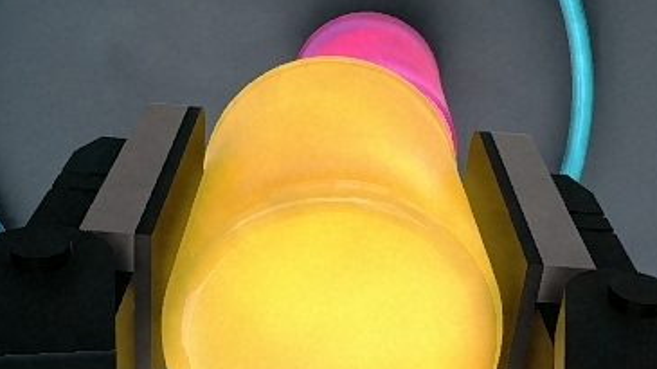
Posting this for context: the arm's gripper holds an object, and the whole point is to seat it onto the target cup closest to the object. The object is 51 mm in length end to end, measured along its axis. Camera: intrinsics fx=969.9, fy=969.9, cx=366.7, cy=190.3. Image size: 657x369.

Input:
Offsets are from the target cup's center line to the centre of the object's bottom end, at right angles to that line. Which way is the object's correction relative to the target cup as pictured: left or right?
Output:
Right
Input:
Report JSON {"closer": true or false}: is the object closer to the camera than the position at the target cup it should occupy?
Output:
{"closer": true}
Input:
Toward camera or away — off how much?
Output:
3.9 mm toward the camera.
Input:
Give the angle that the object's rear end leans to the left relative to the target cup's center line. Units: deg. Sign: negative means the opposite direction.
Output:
0
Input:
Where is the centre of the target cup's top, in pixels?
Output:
(376, 155)
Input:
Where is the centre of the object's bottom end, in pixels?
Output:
(330, 180)
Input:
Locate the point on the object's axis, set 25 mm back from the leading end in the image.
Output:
(331, 244)
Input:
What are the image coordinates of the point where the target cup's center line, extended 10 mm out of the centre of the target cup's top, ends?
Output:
(379, 173)
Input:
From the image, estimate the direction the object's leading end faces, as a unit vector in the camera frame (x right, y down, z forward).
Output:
[-0.04, -0.33, 0.94]
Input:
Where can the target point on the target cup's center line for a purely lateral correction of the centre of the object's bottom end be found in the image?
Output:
(383, 200)
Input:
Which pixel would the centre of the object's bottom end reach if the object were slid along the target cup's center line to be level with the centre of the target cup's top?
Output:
(330, 137)
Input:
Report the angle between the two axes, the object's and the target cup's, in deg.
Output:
0
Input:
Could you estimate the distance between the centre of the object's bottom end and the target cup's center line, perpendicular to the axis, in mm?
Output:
8.5
